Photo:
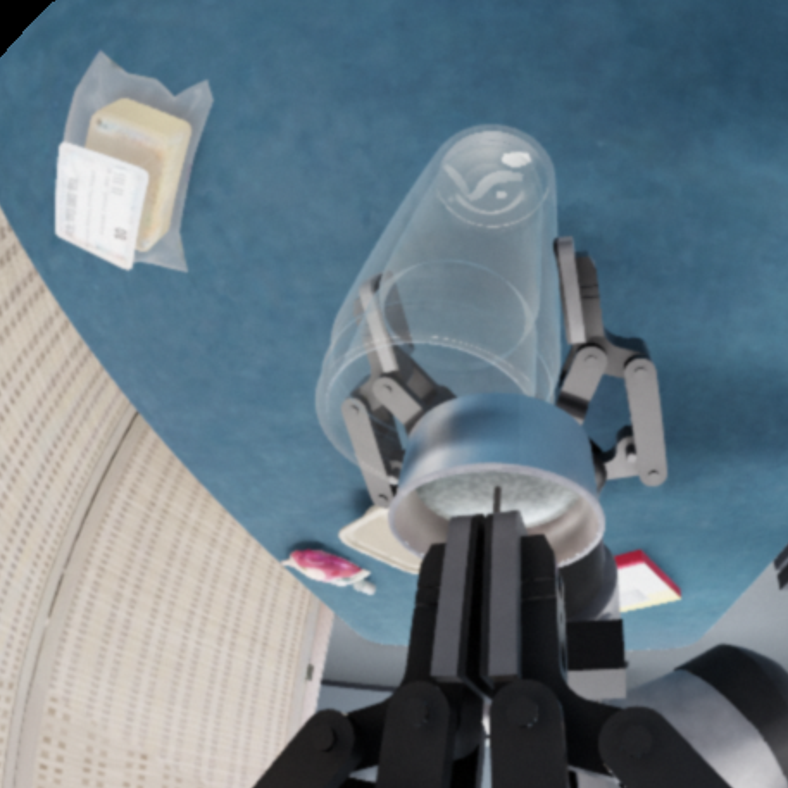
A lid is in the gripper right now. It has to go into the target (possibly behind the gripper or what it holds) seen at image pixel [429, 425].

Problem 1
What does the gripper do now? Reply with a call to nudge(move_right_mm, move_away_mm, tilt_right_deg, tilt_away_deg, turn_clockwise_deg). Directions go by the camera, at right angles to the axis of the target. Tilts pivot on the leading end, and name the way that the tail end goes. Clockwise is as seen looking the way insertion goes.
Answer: nudge(-18.9, -3.2, -2, 1, 0)
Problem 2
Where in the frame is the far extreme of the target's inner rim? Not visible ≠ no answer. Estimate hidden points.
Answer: x=427, y=484
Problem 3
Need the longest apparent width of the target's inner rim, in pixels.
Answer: 208
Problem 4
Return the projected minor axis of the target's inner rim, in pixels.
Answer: 137
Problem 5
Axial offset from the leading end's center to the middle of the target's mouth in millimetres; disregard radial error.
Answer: 4.9 mm
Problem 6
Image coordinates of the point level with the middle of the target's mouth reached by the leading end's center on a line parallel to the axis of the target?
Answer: x=500, y=443
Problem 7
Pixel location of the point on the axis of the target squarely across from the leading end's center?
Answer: x=426, y=440
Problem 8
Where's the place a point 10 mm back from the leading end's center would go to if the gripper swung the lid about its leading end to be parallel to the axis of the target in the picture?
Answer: x=496, y=490
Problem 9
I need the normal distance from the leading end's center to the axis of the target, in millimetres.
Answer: 19.2
